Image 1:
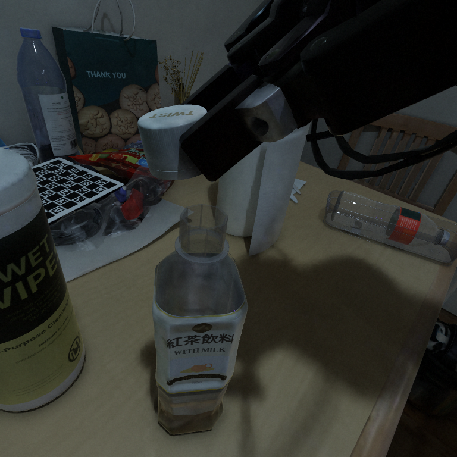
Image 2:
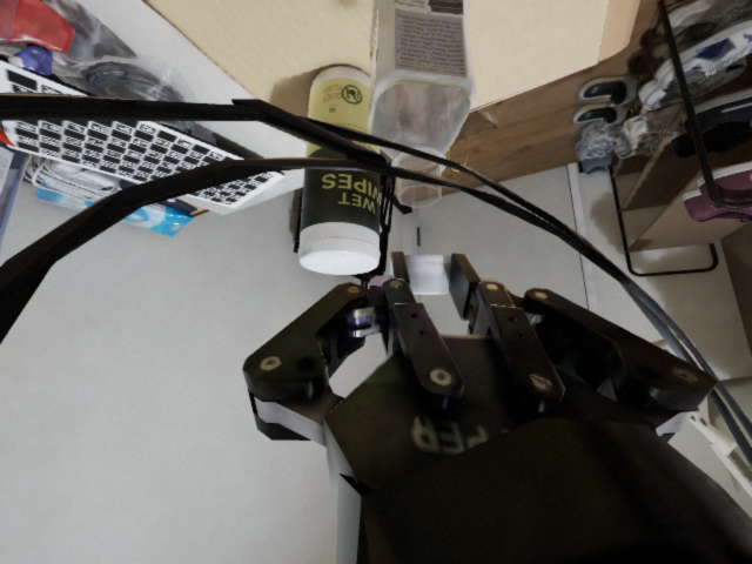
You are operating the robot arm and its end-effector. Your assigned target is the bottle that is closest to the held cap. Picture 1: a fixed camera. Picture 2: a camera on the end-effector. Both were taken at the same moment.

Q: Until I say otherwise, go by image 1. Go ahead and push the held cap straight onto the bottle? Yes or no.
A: No. Tilt the held cap's rear end 13 degrees right and 3 degrees farther from the camera, pivoting on its leading end. Move the held cap 12 mm right and 7 mm farther from the camera. Then slide it straight on.
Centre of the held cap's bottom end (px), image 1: (183, 162)
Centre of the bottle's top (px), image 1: (204, 215)
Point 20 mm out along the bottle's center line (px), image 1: (207, 182)
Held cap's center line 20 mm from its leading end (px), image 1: (173, 118)
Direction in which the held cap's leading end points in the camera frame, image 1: [0.11, 0.77, 0.62]
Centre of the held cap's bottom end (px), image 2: (423, 256)
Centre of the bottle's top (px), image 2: (419, 196)
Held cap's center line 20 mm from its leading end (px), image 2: (423, 290)
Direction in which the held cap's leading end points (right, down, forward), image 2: [0.01, -1.00, -0.01]
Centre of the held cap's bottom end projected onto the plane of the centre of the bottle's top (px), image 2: (422, 207)
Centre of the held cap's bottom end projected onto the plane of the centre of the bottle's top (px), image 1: (182, 221)

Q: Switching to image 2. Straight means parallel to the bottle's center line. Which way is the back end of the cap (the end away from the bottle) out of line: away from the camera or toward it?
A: Away from the camera

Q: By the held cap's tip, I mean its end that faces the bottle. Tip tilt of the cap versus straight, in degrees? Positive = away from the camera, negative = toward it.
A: -14°

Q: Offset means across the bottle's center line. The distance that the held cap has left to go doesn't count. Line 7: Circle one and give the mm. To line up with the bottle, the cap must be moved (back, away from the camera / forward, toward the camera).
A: Forward, toward the camera, 13 mm
